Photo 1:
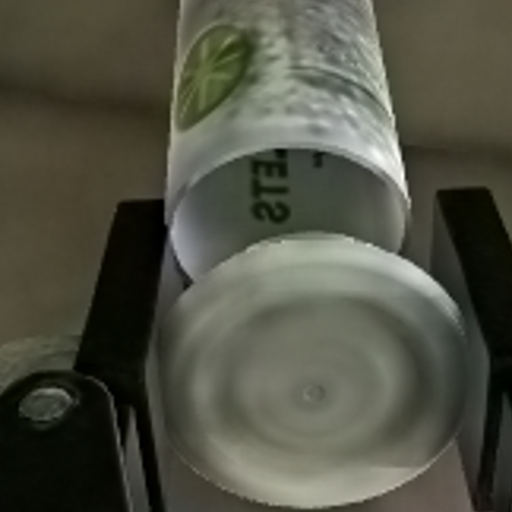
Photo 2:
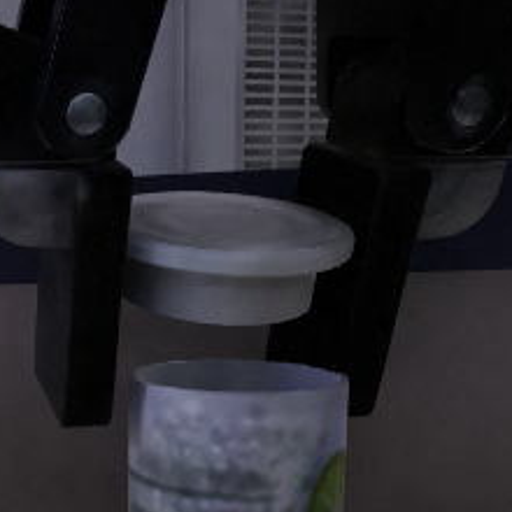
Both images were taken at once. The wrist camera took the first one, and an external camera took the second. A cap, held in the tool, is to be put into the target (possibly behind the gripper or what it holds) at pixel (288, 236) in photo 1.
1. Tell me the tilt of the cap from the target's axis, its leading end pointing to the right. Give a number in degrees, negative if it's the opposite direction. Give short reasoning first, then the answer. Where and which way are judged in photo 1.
Leading end at (309, 335)
10 mm back along its center line: (313, 389)
If it were straight, that would be at (314, 406)
The difference has a component of 0.1 px to the left
At about 9.3 px/mm, that's 0.1 / 9.3 = 0.0 mm
Its back end leans asin(0.0 / 10) = 0° that way
So: 0
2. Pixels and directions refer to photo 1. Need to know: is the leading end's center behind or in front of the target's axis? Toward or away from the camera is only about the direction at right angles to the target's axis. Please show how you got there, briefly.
Photo 1: leading end at (309, 335), target at (288, 236)
Photo 2: leading end at (210, 291), target at (234, 374)
Let g be the gap along the axis, d the offset away from photo 1's camera, and s the offset to the right in photo 1
s ≈ 1.7 mm
In photo 1 it looks 11.5 mm out along the axis: 0.71 g + 0.7 d - 0.01 s = 11.5
In photo 2 it looks 12.2 mm out along the axis: 0.99 g + 0.15 d - 0.07 s = 12.2
Solving: g = 11.8 mm, d = 4.5 mm
So: behind
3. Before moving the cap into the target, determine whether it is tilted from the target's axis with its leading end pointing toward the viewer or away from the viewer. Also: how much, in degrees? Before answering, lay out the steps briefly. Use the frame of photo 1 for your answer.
If it were straight, the cap would be seen about 51° from end-on
It's seen about 35° from end-on
Its back end leans 51 - 35 = 16° toward the viewer, so its leading end points away from the viewer
So: 16° away
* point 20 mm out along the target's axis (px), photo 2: (236, 234)
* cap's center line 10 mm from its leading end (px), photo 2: (219, 224)
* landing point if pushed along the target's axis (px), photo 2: (209, 370)
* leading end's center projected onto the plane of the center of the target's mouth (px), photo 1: (304, 260)
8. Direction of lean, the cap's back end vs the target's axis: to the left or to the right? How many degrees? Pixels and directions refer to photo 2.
7° right
